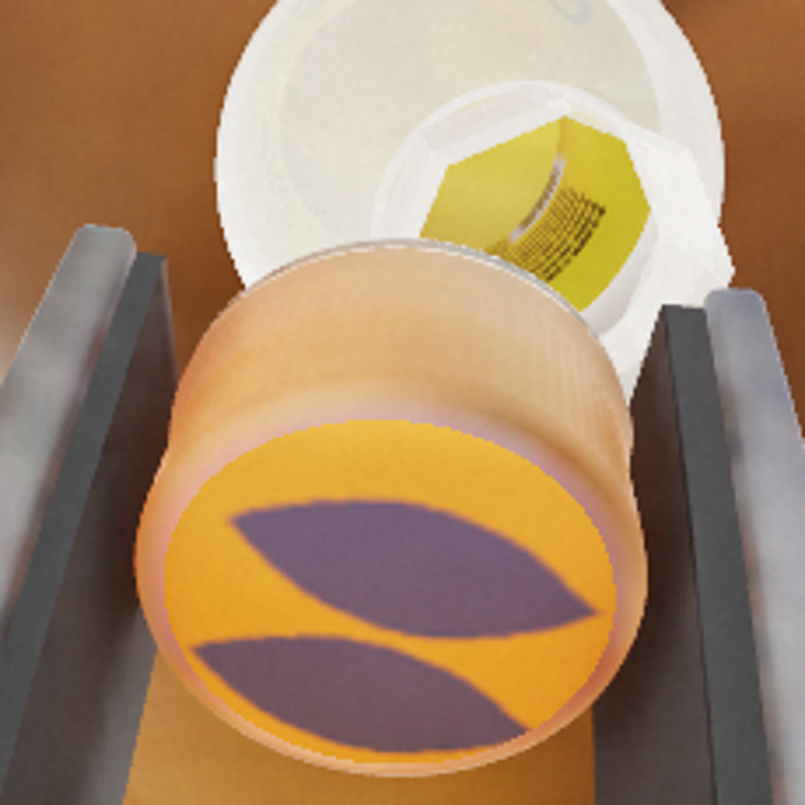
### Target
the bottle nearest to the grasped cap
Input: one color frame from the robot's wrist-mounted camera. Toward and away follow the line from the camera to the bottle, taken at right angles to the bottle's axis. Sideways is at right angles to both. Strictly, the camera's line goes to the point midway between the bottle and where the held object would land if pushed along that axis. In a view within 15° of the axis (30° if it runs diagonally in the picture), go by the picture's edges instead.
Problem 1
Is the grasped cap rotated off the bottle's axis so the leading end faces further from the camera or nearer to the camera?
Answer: Nearer
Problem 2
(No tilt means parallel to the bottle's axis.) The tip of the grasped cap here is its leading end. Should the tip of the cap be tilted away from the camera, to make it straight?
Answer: Yes
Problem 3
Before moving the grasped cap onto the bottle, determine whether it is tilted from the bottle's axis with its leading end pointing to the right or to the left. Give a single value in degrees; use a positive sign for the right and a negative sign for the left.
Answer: +8
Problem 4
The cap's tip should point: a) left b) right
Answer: a
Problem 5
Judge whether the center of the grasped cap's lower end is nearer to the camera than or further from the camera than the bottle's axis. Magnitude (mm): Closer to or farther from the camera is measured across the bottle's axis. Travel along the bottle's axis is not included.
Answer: Further, 5.7 mm
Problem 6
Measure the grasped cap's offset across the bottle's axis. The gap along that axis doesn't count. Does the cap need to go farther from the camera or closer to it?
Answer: Closer to the camera, by 5.7 mm.
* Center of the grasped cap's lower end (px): (401, 447)
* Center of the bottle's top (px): (563, 279)
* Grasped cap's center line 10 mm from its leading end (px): (395, 521)
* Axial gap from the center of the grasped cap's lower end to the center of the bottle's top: 5.7 mm
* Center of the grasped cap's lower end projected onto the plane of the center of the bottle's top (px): (397, 419)
